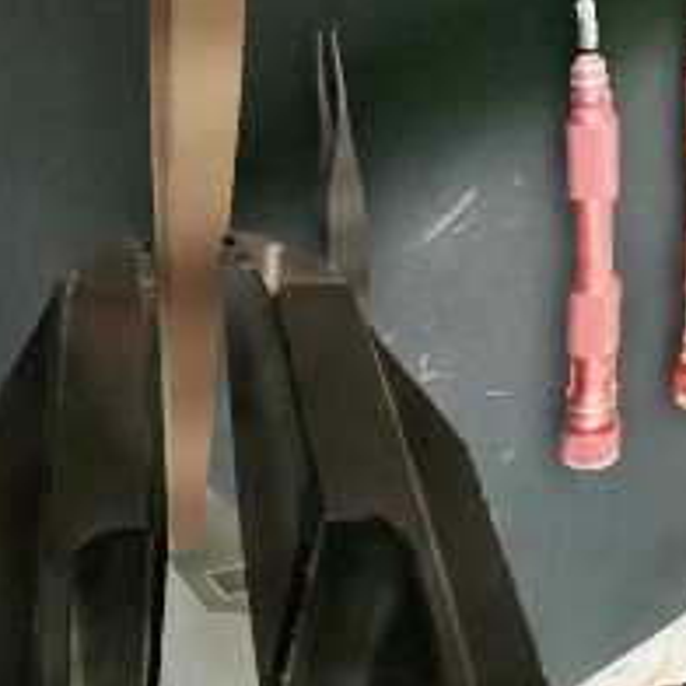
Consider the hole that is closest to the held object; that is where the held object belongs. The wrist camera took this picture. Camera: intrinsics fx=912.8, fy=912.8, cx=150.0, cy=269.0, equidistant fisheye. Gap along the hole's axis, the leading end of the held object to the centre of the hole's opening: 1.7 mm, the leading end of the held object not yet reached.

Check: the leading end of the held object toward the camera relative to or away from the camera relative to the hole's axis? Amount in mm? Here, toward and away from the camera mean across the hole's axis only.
away, 4 mm
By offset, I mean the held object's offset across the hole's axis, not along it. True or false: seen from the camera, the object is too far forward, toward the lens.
False
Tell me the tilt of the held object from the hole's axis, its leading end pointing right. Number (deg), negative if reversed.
-0.3
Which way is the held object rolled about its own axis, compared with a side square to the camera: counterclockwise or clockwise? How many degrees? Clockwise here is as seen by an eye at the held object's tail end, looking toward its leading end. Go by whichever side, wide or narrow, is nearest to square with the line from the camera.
counterclockwise, 31.9°
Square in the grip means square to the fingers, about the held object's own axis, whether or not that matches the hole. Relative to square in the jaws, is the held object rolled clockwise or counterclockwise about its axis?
counterclockwise
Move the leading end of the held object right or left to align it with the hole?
right
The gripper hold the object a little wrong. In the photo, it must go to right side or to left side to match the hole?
Right side
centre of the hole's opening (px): x=249, y=577
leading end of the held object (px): x=181, y=546
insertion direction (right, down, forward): [-0.01, 0.96, 0.27]
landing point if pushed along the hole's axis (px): x=181, y=557
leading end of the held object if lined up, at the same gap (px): x=250, y=566
